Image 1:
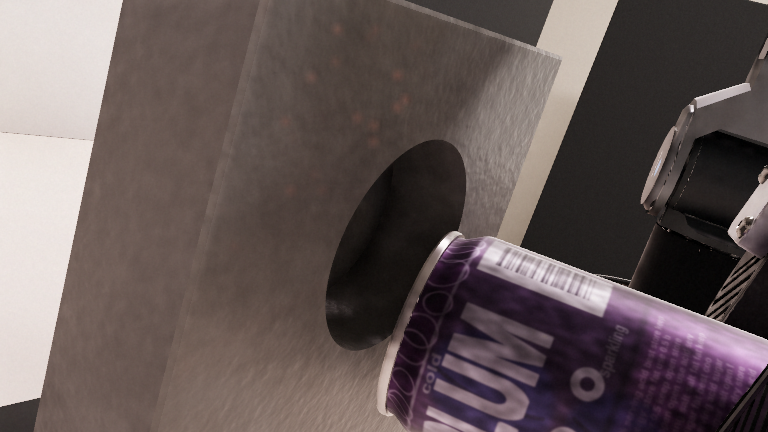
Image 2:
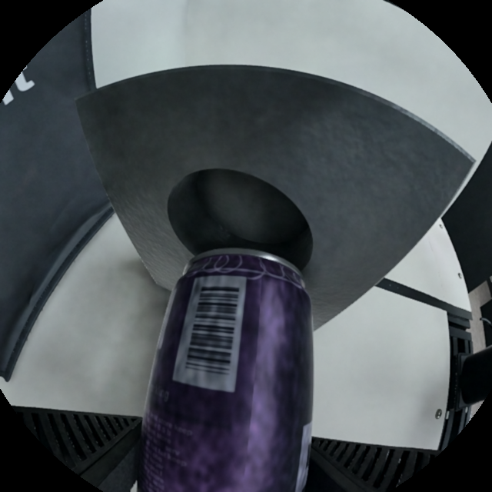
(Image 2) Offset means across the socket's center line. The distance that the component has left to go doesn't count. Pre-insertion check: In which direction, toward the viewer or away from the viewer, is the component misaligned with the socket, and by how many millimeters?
Away from the viewer, 17.4 mm

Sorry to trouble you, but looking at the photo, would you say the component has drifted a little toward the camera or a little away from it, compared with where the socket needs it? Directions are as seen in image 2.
away

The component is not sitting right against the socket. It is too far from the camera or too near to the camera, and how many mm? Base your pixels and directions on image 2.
Too far from the camera, by 17.4 mm.

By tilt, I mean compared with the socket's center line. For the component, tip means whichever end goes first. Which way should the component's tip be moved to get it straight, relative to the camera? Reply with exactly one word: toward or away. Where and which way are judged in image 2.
toward

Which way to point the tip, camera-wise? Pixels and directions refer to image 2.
Toward the camera.

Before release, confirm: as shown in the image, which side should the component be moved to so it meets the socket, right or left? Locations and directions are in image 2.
Left

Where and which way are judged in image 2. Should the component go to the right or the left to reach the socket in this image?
The left

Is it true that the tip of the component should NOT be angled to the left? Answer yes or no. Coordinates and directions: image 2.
yes
